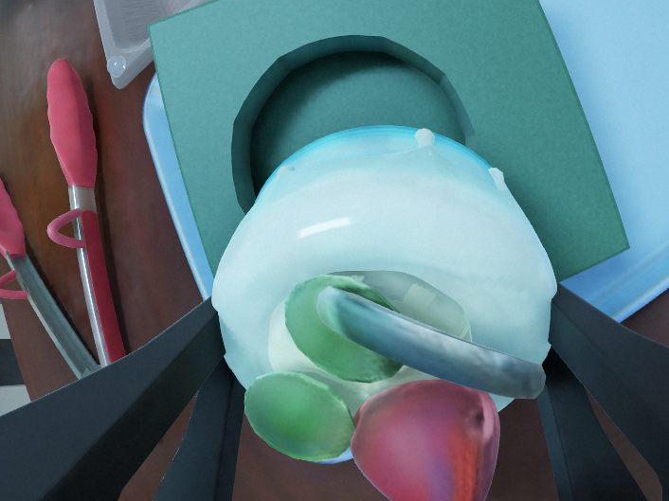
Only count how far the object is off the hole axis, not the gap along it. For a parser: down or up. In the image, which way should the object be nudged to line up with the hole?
up

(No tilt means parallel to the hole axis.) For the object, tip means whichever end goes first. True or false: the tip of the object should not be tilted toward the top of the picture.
True

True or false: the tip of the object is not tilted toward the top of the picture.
False

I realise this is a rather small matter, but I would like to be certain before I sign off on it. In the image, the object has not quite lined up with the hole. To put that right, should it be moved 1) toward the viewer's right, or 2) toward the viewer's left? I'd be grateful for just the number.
2

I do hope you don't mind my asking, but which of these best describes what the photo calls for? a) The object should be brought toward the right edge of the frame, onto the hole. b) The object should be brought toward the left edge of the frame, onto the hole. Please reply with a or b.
b

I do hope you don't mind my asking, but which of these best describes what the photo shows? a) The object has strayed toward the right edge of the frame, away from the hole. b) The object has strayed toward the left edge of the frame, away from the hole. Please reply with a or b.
a
